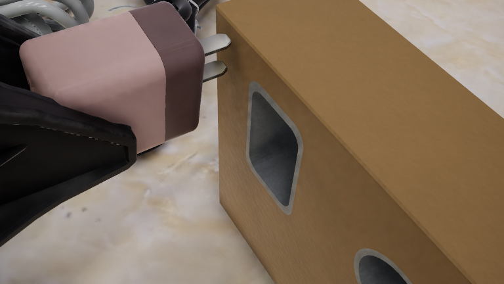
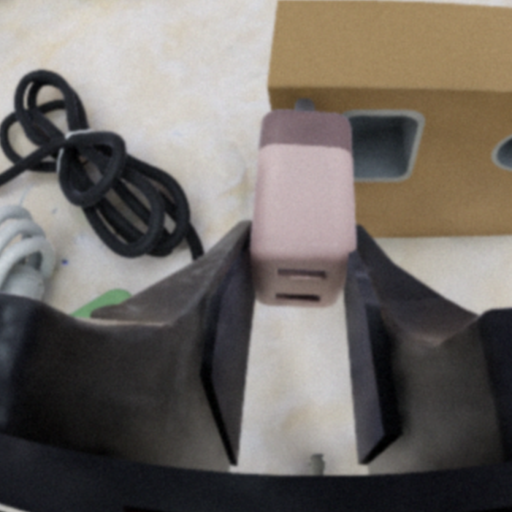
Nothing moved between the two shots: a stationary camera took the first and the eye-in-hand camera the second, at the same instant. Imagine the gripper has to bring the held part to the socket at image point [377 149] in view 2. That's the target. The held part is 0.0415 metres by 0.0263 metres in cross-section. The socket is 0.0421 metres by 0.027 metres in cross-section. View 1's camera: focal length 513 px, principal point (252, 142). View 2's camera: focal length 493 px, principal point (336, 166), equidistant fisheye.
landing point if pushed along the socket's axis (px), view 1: (231, 50)
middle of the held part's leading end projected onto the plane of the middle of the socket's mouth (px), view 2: (303, 107)
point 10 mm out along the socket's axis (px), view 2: (378, 172)
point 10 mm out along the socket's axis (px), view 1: (246, 163)
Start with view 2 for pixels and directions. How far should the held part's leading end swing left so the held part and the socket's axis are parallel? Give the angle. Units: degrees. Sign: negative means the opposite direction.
-1
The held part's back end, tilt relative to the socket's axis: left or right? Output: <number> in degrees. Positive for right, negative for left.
1
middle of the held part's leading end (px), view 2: (303, 112)
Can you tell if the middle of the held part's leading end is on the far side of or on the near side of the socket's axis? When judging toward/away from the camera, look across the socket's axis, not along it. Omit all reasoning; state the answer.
near side
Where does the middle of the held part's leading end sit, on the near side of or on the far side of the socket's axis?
near side
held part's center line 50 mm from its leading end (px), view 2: (300, 247)
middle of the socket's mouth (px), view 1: (271, 151)
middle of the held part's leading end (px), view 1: (227, 52)
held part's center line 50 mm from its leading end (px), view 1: (83, 103)
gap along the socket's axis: 1.9 mm
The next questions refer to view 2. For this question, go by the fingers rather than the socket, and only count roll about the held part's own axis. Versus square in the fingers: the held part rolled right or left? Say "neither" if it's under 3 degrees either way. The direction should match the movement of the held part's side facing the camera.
right
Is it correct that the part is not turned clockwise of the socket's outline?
No
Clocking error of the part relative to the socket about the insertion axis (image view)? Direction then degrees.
CW 7 deg
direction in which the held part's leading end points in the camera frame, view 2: [-0.02, -0.82, 0.57]
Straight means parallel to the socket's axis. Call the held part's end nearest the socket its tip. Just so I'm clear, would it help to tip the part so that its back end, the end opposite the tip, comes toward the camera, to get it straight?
No
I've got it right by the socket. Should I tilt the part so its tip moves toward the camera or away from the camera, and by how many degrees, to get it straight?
Tip toward the camera, 3°
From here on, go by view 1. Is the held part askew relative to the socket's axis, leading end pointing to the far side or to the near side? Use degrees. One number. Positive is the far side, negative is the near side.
3
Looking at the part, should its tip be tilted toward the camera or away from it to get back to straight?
toward
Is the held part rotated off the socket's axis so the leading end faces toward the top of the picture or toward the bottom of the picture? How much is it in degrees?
down, 1 degree
